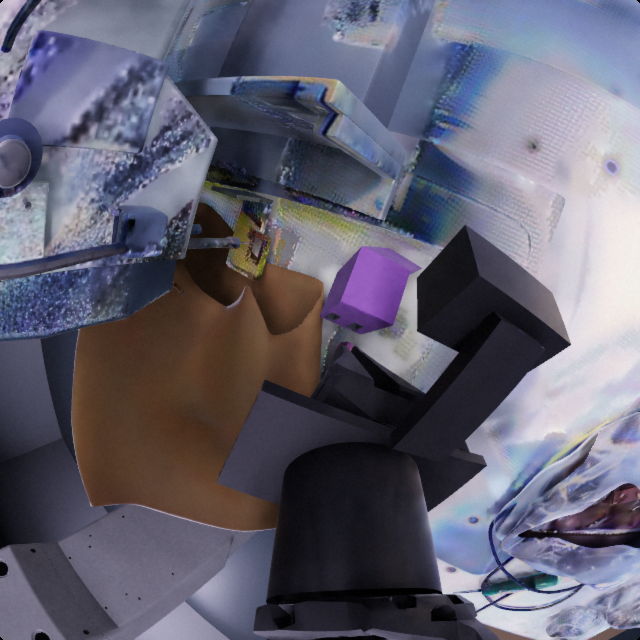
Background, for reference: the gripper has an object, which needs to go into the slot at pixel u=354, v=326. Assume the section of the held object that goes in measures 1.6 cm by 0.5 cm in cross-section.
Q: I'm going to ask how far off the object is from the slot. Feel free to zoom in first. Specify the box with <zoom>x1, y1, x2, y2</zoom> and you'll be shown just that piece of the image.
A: <zoom>310, 290, 410, 390</zoom>
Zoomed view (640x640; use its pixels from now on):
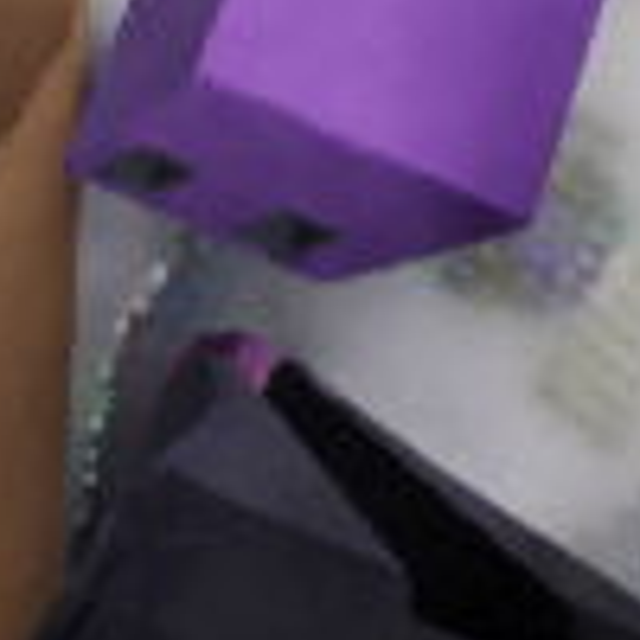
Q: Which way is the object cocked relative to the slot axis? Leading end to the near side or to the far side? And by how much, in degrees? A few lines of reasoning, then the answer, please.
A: If it were straight, the object would be seen about 80° from end-on
It's seen about 80° from end-on
Its back end leans 80 - 80 = 0°
=> 0°
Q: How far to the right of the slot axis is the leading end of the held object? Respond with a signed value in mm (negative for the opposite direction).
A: -1.6
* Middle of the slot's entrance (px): (286, 234)
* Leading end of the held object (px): (230, 338)
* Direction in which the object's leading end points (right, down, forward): [0.36, -0.91, 0.21]
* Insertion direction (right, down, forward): [0.36, -0.91, 0.21]
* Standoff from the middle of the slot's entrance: 10.9 mm
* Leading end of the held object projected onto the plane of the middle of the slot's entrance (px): (265, 245)
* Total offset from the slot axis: 8.4 mm
